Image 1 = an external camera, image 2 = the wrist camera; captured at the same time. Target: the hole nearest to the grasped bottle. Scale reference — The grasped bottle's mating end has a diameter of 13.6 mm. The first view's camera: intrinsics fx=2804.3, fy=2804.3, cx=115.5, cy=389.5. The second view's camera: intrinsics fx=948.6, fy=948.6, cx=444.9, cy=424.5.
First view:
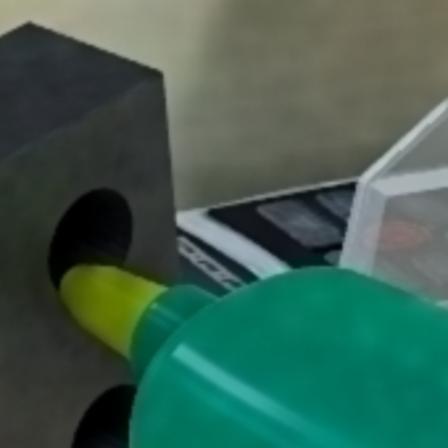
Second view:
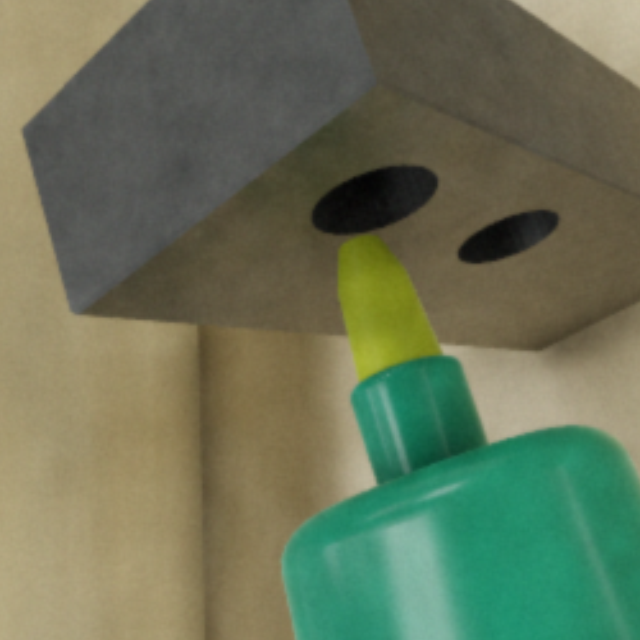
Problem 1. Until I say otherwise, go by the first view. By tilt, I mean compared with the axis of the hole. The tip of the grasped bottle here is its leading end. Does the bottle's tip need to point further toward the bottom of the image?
Yes
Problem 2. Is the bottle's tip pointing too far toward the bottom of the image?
No
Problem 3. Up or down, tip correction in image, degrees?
Down 3°
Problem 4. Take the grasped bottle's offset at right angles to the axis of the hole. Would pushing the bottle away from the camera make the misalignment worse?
No
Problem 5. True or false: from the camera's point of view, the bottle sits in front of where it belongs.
True
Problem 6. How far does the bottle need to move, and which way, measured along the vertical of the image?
5.4 mm toward the top
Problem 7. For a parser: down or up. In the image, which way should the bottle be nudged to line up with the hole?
up
